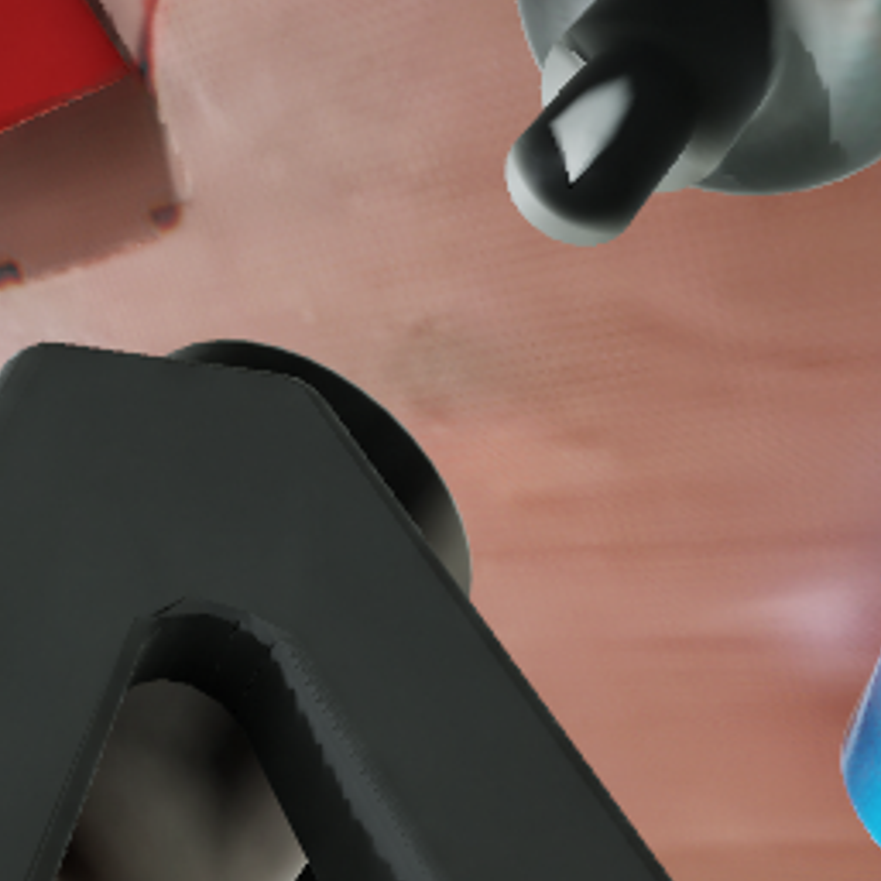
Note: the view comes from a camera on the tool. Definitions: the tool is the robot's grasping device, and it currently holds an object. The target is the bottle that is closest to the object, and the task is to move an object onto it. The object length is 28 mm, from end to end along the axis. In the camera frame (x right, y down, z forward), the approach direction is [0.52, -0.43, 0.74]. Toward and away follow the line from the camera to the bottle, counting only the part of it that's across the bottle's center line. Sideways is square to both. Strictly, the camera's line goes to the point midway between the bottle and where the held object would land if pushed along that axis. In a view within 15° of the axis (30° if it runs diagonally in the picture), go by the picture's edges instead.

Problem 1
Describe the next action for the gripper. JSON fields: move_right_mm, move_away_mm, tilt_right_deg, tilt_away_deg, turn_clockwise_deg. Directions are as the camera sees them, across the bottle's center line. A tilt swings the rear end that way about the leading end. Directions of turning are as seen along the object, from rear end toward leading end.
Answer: {"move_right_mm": 0.7, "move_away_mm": -2.3, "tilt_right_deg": 1, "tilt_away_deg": 0, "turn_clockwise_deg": 0}
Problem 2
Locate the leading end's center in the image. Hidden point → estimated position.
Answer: [294, 505]
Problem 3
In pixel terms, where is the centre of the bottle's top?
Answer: [569, 185]
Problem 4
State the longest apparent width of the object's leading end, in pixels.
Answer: 408
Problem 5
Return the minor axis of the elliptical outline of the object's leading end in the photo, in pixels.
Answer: 259
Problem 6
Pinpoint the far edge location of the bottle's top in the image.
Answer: [535, 228]
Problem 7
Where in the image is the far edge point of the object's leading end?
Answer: [218, 600]
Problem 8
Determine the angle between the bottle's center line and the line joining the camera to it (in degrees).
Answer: 37
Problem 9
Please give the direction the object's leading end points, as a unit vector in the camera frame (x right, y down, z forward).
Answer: [0.53, -0.42, 0.74]
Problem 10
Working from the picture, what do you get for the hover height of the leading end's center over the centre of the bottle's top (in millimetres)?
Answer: 33.3
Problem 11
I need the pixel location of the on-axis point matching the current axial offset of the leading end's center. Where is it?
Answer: [322, 492]
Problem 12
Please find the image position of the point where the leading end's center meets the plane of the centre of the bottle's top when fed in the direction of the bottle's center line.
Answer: [544, 200]
